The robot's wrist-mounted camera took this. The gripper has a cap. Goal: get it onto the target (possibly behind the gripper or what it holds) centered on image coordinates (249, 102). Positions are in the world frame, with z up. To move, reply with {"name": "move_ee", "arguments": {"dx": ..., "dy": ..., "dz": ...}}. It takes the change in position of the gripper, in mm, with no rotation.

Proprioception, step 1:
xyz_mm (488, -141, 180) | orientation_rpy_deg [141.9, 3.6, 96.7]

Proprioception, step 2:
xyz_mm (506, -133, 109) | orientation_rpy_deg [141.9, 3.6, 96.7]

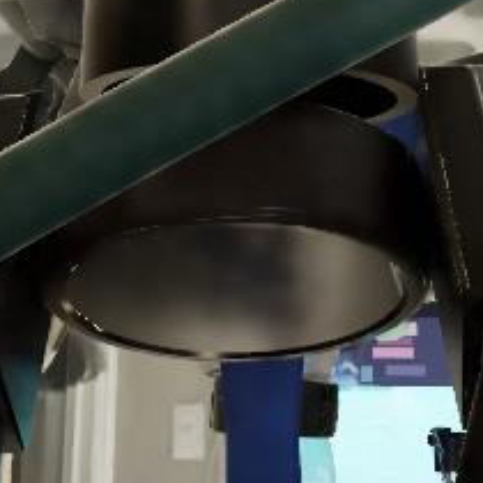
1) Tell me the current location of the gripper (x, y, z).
(506, -133, 109)

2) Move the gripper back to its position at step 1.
{"name": "move_ee", "arguments": {"dx": -18, "dy": -8, "dz": 71}}
